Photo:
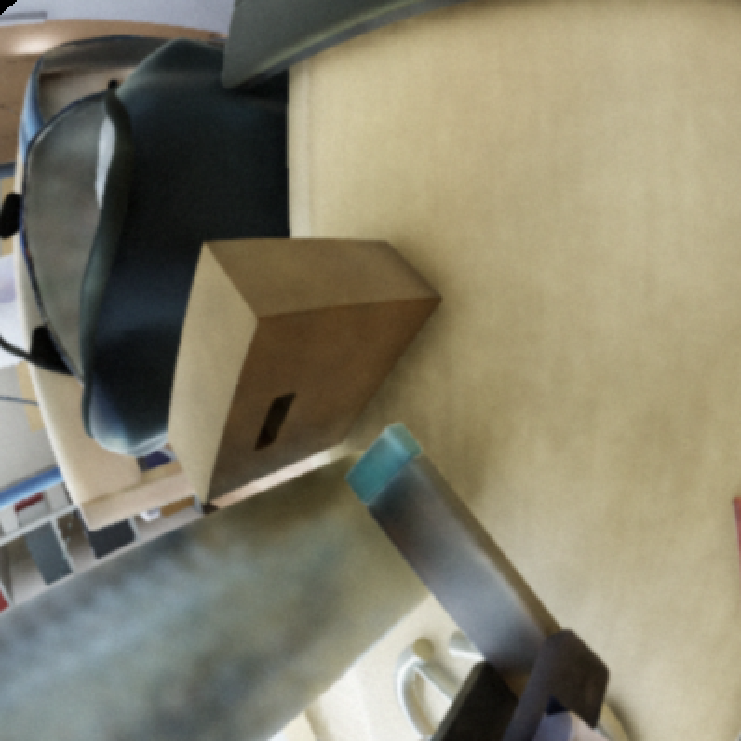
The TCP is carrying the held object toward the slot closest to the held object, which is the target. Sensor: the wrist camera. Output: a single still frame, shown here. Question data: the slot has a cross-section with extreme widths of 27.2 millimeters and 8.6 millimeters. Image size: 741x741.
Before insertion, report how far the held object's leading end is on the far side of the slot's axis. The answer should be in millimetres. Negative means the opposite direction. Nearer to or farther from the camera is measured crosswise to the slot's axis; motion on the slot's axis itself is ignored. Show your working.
Leading end at (370, 450), slot at (273, 423)
Gap along the axis ≈ 27.8 mm
Pushed straight in, it lands at (316, 379)
Its miss has a component of 10.0 px closer to the camera
Scale that way ≈ 1.4 px/mm
Offset = 10.0 / 1.4 = 7.1 mm
=> -7.1
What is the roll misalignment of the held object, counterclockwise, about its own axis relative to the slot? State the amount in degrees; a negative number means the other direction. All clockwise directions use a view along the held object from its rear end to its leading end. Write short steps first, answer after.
Across its leading end, its midline runs from (349, 474) to (394, 422)
Matched to the slot, that would run from (352, 473) to (391, 423)
So it's rolled about 6° clockwise
=> -6
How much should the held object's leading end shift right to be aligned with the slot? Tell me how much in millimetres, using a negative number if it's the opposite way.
-18.6
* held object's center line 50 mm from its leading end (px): (480, 592)
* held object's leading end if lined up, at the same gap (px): (322, 493)
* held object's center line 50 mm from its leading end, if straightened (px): (481, 592)
